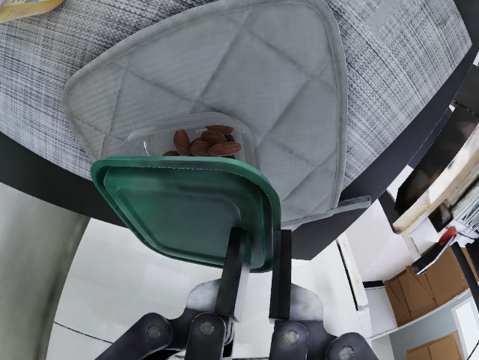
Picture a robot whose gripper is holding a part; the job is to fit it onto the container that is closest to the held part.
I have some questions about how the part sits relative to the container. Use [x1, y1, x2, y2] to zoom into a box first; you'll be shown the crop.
[50, 30, 340, 320]
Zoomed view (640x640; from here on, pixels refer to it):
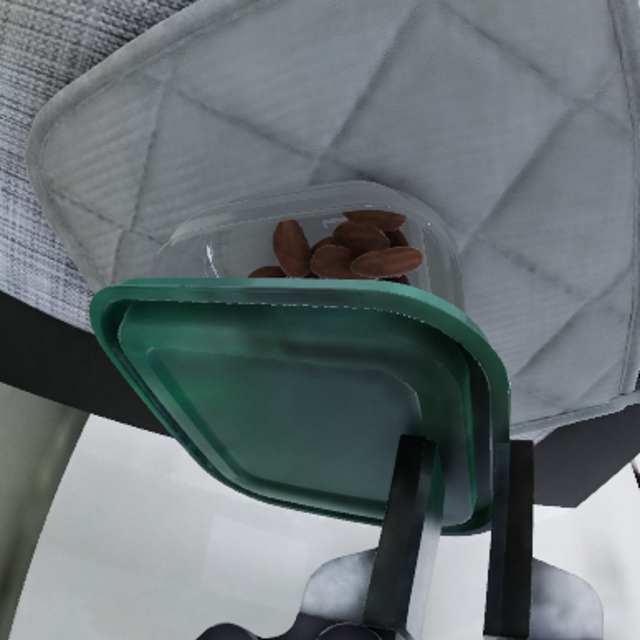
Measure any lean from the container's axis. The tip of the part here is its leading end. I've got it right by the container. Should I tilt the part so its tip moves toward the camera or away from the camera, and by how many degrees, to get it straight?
Tip away from the camera, 8°
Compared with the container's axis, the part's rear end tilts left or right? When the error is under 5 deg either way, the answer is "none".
left
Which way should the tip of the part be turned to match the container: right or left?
Left
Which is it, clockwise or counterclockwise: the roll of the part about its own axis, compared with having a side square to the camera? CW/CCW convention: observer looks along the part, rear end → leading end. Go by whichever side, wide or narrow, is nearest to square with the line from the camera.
counterclockwise
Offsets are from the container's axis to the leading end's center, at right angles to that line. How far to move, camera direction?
8 mm away from the camera.
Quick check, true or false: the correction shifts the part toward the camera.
False
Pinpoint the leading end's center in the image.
(308, 421)
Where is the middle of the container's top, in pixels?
(317, 352)
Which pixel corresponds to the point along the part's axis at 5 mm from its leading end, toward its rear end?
(301, 439)
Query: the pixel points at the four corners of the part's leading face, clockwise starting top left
(86, 277), (496, 281), (496, 519), (234, 476)
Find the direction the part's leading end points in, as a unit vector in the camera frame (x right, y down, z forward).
[0.20, -0.71, 0.68]
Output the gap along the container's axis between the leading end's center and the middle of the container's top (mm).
31 mm
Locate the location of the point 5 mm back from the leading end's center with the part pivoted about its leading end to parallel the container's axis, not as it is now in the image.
(305, 438)
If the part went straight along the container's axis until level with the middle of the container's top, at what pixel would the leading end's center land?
(322, 331)
